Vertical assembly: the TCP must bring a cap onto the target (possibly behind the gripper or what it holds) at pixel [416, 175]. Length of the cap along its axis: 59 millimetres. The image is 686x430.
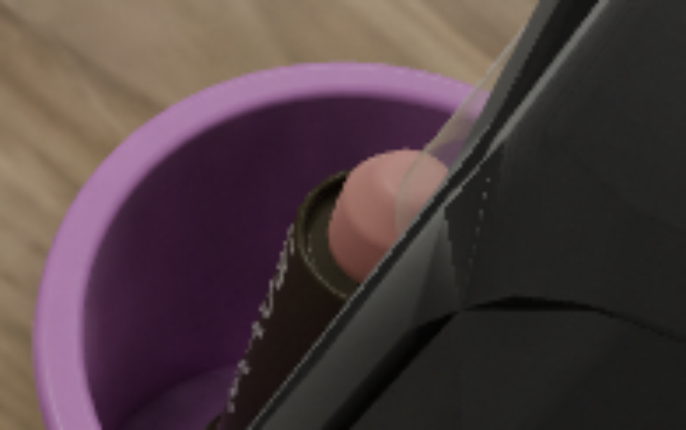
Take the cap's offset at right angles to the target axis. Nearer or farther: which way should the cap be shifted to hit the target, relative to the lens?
Farther

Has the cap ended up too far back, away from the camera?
No

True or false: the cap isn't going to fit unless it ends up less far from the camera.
False

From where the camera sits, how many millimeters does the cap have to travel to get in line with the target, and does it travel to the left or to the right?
9.2 mm, to the left

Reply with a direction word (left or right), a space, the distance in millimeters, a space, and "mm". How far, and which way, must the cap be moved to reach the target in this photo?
left 9.2 mm

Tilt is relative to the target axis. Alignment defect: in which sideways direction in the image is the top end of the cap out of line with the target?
Right

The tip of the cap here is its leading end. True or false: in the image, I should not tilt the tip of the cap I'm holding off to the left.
True
